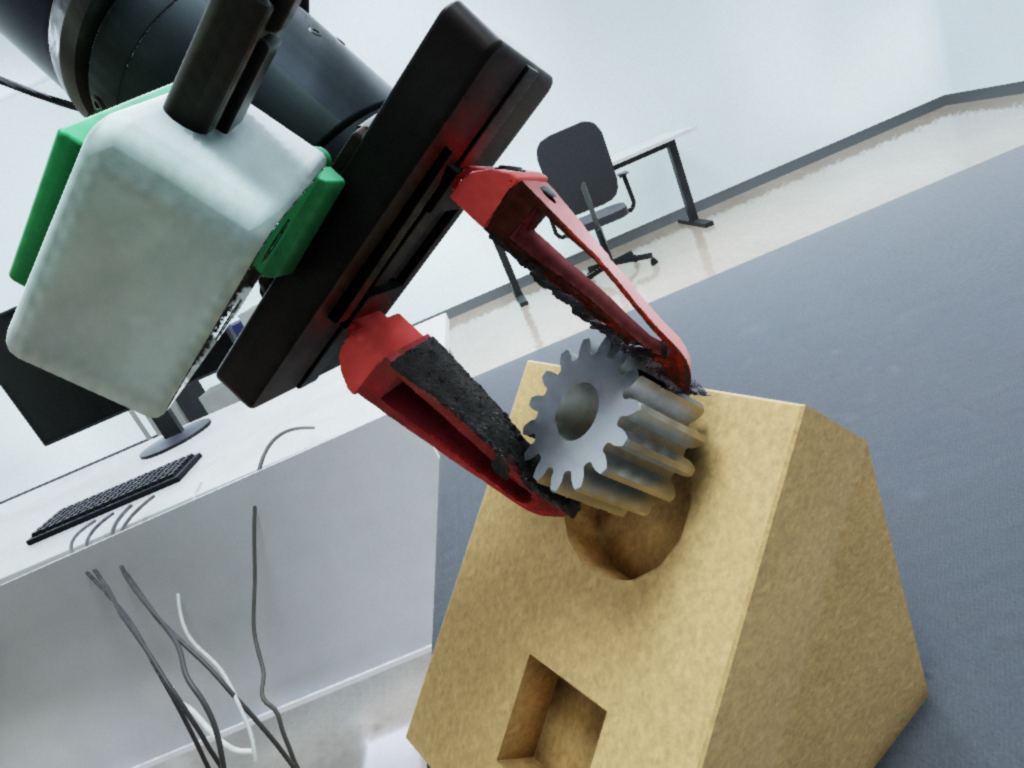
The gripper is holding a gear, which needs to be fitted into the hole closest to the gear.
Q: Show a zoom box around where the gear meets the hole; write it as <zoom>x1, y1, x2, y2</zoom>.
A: <zoom>470, 230, 870, 630</zoom>
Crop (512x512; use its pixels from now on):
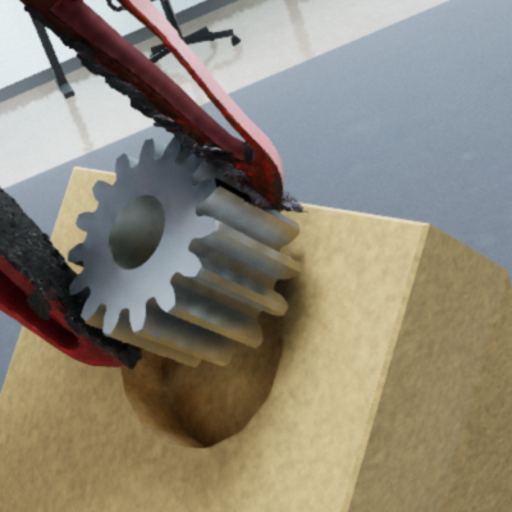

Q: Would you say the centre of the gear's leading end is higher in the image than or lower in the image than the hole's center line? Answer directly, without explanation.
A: Higher

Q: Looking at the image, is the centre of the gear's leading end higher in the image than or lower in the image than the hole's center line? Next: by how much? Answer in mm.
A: 16.6 mm higher

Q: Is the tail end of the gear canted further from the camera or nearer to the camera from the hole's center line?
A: Further

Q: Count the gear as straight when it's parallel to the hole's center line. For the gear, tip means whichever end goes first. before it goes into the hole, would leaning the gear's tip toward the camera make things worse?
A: yes

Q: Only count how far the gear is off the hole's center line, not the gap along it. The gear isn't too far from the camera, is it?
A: No, it isn't.

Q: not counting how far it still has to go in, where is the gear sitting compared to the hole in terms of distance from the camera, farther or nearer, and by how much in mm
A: nearer, 3.6 mm
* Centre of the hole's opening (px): (194, 342)
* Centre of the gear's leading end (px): (218, 270)
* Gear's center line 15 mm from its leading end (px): (171, 248)
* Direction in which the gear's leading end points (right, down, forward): [0.77, 0.35, 0.54]
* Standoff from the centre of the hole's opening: 3.7 mm
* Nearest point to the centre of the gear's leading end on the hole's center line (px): (183, 339)
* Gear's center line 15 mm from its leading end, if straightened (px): (173, 253)
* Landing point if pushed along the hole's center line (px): (229, 274)
